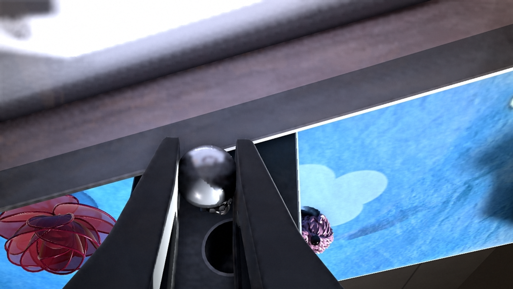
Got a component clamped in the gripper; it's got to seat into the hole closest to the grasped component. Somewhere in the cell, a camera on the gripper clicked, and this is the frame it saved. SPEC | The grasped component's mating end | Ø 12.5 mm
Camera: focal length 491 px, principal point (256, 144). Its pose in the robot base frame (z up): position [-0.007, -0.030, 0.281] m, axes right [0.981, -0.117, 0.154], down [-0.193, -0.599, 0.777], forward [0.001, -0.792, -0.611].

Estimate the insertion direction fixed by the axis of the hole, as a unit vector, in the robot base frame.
[0.00, -1.00, 0.00]
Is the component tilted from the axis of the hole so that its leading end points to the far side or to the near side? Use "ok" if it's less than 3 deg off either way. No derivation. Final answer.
ok
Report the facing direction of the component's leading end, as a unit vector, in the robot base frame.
[0.02, -1.00, 0.01]
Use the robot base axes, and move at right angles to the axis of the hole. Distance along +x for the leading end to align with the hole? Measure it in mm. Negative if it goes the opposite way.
0
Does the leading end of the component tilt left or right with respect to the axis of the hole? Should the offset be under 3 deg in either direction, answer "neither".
neither
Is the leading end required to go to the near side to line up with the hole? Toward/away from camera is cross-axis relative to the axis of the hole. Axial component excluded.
yes
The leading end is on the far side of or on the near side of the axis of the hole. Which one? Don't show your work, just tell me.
far side
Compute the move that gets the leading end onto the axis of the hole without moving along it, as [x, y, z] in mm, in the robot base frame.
[0.3, 0.0, 2.7]
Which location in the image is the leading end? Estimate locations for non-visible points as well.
(222, 213)
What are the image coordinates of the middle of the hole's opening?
(232, 246)
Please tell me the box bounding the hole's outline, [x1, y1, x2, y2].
[204, 220, 260, 273]
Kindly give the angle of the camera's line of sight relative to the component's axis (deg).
32 deg
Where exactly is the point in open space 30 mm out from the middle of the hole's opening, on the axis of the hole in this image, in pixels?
(210, 182)
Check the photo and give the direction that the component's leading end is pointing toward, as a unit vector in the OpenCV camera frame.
[0.14, 0.60, 0.78]
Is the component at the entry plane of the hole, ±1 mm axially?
no
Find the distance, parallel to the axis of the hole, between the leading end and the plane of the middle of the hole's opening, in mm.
12 mm
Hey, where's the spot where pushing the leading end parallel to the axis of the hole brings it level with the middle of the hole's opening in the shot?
(230, 236)
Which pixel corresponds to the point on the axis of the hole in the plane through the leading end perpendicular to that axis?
(224, 223)
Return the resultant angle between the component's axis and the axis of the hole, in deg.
2 deg
